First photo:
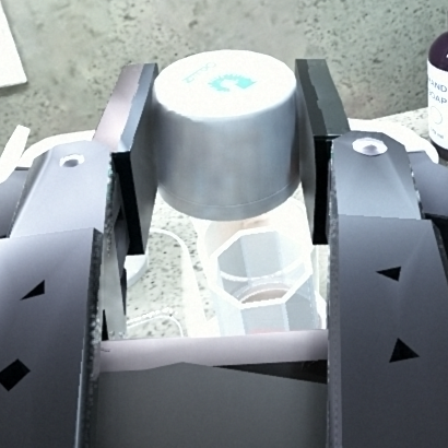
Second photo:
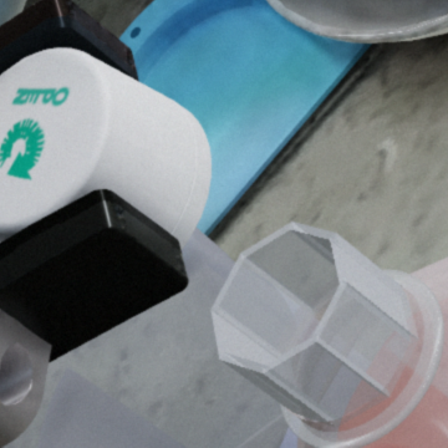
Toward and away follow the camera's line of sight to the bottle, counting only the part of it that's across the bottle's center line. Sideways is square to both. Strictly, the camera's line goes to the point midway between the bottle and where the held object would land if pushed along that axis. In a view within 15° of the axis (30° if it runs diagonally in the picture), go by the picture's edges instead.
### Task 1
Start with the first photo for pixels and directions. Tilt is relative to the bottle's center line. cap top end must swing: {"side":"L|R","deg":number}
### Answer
{"side":"L","deg":6}
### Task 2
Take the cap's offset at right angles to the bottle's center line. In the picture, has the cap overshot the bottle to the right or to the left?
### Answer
It has overshot to the left.
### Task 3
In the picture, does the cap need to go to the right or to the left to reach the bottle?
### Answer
It needs to go to the right.
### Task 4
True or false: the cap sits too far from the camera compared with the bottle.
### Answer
False
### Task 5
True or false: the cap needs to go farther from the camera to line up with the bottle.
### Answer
True
